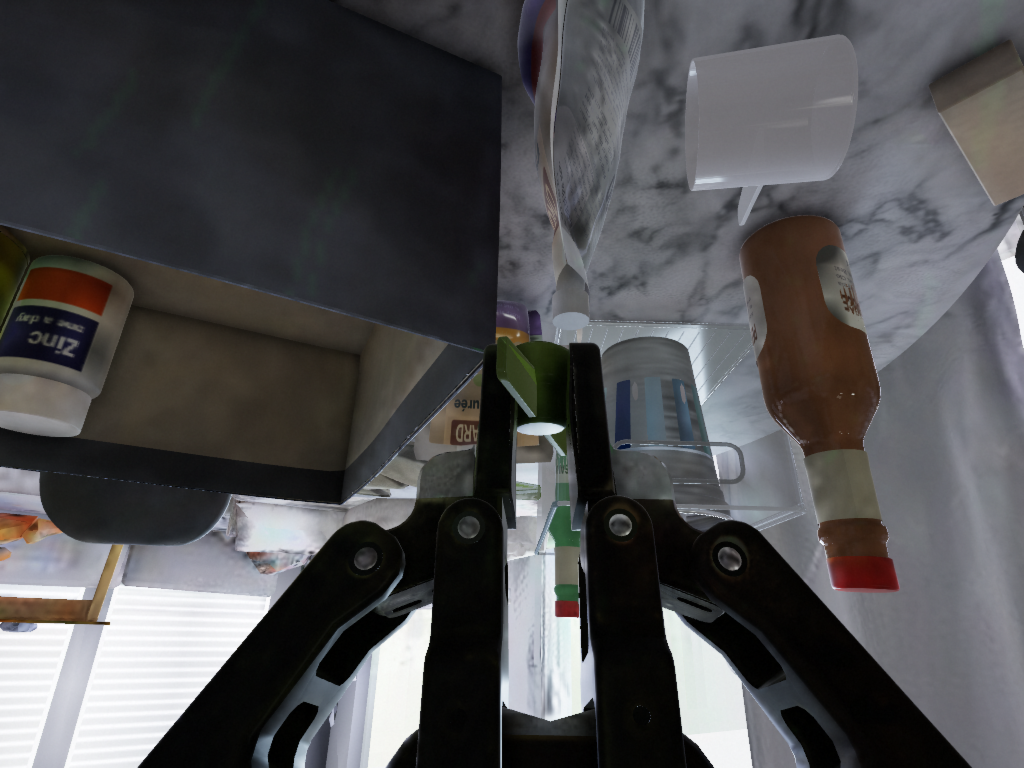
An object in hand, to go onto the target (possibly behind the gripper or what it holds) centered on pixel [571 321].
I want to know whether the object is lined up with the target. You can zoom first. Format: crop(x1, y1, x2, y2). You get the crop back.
crop(430, 270, 620, 460)
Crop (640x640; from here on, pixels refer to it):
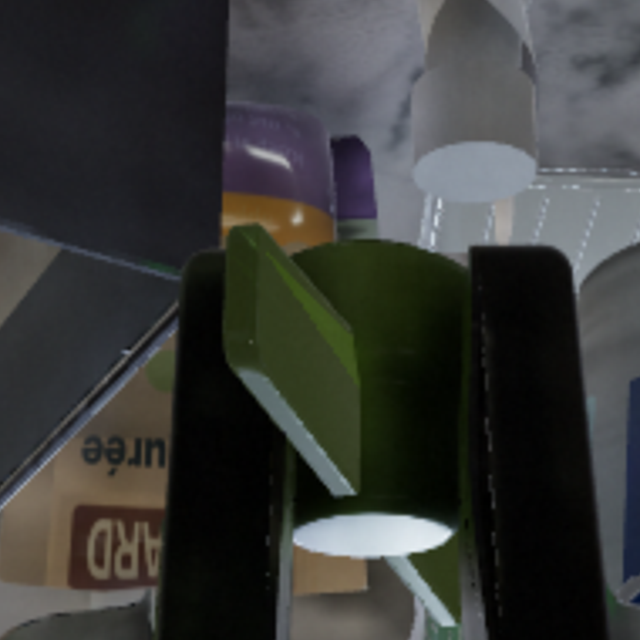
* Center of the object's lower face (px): x=363, y=274
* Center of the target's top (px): x=475, y=173
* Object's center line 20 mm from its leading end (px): x=365, y=530
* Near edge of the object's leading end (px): x=360, y=224
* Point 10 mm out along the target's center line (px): x=477, y=288
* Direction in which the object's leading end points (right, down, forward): [0.01, -0.93, 0.36]
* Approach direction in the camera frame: [0.03, -0.92, 0.39]
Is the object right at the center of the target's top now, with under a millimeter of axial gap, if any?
No
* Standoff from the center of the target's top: 11 mm
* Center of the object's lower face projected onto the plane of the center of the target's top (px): x=364, y=150
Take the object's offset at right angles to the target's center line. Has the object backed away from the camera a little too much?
No
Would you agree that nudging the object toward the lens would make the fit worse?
Yes
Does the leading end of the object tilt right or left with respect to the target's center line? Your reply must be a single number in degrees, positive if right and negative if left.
-0.8
